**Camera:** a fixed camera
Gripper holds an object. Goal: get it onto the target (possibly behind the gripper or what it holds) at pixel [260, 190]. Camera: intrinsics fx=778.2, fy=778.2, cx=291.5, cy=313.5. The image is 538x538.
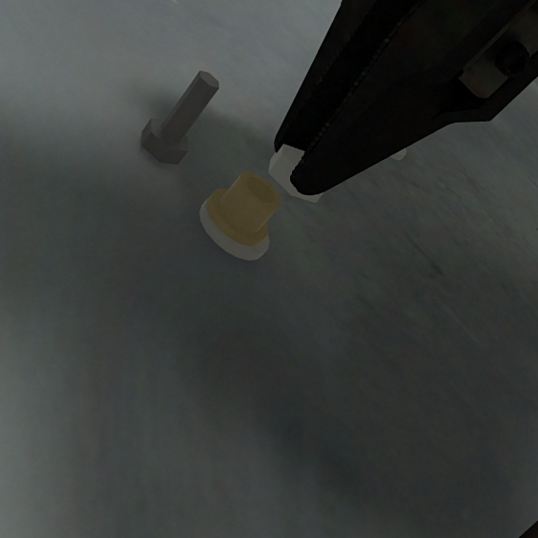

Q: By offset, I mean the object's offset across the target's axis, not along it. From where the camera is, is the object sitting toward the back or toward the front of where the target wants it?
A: back
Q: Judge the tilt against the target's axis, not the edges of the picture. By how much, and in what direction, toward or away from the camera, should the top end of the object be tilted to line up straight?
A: 2.9° toward the camera
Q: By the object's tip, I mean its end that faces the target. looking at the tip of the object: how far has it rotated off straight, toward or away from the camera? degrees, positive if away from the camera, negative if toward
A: -2.9°
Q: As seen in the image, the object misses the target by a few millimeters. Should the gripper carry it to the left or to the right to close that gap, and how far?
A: To the left, 3.6 mm
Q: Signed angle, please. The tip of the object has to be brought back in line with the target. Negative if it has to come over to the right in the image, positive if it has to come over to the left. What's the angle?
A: 4.6°
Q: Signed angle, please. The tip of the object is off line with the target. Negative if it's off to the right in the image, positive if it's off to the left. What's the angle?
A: -4.6°
